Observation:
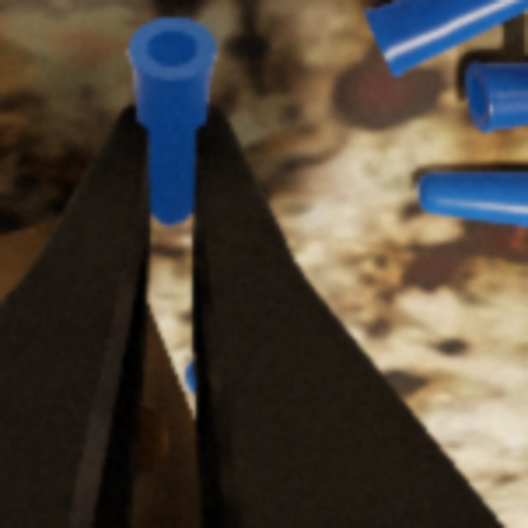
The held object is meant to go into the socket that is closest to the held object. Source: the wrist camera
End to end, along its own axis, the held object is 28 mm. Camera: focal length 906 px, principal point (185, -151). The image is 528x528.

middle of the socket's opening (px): (131, 440)
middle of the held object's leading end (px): (171, 211)
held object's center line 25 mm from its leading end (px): (172, 67)
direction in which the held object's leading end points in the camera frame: [-0.01, 0.84, 0.54]
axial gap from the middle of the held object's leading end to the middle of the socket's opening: 22 mm
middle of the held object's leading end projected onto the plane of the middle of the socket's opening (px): (168, 327)
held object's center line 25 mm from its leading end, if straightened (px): (176, 53)

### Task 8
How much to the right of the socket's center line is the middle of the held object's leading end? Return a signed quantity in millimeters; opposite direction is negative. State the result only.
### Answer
4

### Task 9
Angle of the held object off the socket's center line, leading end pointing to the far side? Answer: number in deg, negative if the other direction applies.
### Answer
5

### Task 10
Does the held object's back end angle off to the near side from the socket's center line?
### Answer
yes

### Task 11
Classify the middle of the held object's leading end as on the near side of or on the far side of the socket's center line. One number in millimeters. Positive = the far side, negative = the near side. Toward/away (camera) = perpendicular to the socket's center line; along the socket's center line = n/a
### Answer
15

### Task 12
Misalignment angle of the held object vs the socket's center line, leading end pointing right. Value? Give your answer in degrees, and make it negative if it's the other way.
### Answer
1
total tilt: 5°
